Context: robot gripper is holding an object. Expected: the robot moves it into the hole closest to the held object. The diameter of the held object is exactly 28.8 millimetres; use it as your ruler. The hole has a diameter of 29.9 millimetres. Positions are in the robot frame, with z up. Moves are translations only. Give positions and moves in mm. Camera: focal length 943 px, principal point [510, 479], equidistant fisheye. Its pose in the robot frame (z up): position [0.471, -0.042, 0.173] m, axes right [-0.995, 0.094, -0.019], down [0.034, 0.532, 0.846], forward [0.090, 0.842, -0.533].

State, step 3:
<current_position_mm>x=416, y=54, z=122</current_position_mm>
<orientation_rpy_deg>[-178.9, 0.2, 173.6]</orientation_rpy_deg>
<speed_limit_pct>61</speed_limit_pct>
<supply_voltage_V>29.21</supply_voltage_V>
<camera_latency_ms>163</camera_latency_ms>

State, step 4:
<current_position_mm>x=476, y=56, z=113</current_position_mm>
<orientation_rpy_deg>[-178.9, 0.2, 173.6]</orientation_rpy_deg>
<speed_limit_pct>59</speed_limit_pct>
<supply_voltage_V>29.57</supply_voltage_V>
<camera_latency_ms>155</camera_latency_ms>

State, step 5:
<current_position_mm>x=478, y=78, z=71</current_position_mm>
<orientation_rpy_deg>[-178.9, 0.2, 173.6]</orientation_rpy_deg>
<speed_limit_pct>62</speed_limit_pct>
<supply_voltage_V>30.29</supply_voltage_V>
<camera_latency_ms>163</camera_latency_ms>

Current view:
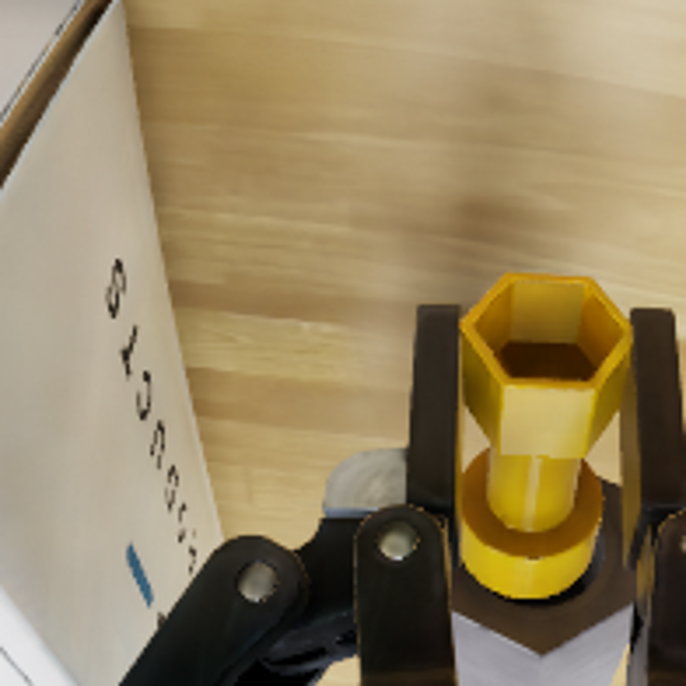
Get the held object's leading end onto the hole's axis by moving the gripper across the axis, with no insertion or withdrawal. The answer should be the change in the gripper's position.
x=-2, y=0, z=0
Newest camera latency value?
163 ms
